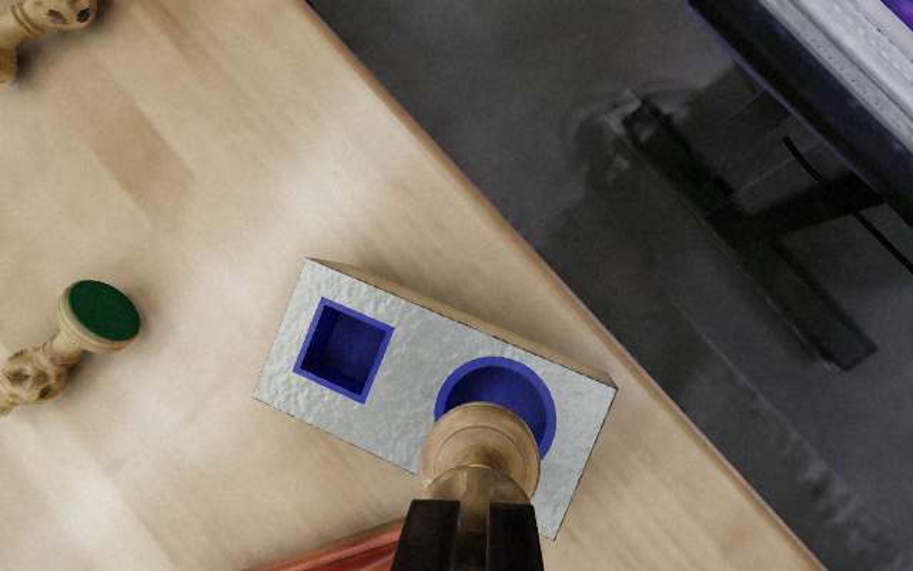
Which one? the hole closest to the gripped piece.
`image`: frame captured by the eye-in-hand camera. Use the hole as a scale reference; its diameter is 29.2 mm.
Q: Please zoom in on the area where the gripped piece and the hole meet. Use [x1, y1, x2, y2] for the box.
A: [280, 271, 580, 571]
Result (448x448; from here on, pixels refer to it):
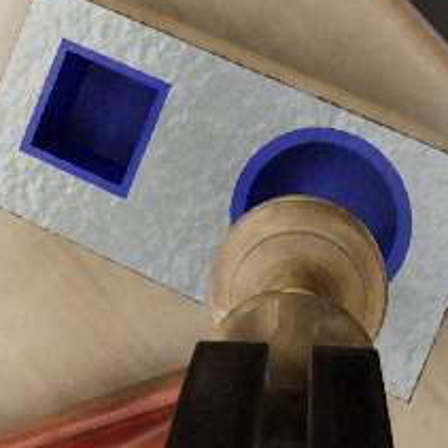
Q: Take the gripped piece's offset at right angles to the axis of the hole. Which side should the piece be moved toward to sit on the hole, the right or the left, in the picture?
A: right
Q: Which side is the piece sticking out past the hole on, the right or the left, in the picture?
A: left
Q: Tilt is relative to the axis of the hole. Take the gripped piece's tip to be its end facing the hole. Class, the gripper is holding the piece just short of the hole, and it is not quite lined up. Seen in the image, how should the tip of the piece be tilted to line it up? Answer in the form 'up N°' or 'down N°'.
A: down 1.9°
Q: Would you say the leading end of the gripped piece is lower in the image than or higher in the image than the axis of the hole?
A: Lower
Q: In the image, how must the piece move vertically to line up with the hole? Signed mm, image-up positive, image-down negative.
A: +5 mm
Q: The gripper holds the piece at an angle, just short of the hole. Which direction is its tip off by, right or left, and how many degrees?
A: Left, 6.5 degrees
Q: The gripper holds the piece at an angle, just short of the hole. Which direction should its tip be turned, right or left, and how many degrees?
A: Right, 6.5 degrees
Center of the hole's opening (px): (319, 219)
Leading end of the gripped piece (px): (299, 280)
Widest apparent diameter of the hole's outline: 158 px
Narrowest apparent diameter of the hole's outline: 151 px
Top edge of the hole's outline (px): (319, 141)
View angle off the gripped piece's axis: 16.4°
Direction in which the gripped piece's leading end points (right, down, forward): [0.06, -0.01, 1.00]
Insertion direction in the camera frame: [0.17, 0.03, 0.98]
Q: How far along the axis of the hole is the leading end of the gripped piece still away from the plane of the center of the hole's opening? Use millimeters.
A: Can't tell exactly when looking along the axis: roughly 11 to 29 mm. A look from the side would help.
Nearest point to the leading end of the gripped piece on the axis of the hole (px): (303, 246)
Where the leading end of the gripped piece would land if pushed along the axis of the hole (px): (315, 247)
